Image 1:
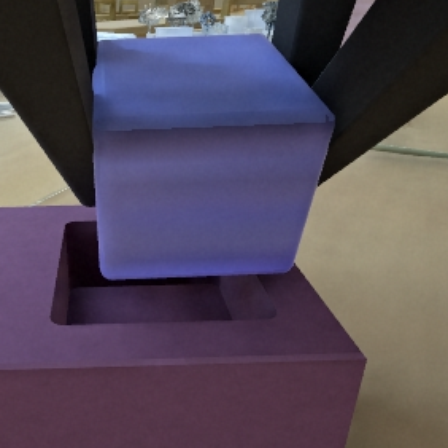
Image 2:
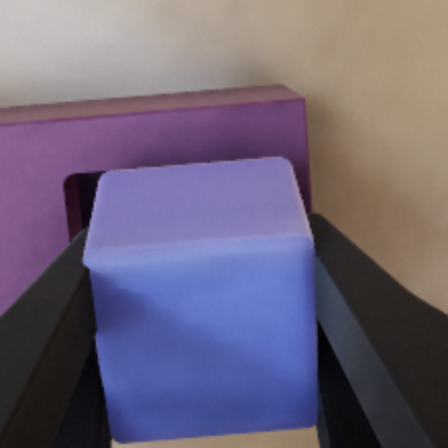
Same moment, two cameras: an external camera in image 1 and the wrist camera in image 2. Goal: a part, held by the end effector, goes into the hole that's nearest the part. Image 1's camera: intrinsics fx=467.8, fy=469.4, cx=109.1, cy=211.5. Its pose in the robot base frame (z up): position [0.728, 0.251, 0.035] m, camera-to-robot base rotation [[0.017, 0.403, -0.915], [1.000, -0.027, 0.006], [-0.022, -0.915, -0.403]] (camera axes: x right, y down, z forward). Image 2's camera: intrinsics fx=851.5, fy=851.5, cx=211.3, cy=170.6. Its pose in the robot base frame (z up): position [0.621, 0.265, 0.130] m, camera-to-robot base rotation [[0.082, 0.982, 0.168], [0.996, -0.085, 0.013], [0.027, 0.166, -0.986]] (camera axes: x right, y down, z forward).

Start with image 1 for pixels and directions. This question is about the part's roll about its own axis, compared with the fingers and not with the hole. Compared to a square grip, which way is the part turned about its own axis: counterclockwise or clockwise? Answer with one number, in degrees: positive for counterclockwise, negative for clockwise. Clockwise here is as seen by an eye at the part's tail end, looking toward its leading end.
1

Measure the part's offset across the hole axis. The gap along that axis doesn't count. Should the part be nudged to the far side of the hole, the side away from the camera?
No

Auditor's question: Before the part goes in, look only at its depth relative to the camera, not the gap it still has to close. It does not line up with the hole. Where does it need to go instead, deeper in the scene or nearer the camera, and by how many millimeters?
Nearer the camera, 5.0 mm

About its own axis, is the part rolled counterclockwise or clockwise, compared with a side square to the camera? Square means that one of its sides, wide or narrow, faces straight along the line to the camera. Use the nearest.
Counterclockwise

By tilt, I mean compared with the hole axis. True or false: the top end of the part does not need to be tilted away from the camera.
False

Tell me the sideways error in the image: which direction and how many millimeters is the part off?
Right, 4.8 mm

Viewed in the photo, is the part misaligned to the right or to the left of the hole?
Right

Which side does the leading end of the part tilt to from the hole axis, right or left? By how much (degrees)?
1° left
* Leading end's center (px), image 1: (182, 216)
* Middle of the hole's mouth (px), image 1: (152, 260)
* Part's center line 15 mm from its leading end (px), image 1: (189, 140)
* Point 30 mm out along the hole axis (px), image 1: (155, 77)
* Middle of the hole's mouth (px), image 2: (170, 267)
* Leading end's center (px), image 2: (202, 248)
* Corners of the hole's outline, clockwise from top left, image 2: (61, 174), (260, 157), (274, 355), (84, 372)
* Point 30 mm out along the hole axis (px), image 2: (165, 331)
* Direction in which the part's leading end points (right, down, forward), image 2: [-0.03, -0.41, 0.91]
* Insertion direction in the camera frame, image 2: [-0.03, -0.17, 0.99]
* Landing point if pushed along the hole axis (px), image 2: (201, 239)
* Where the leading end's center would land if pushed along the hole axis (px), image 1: (181, 248)

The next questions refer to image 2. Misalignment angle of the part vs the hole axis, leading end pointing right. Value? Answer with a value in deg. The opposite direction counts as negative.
-1
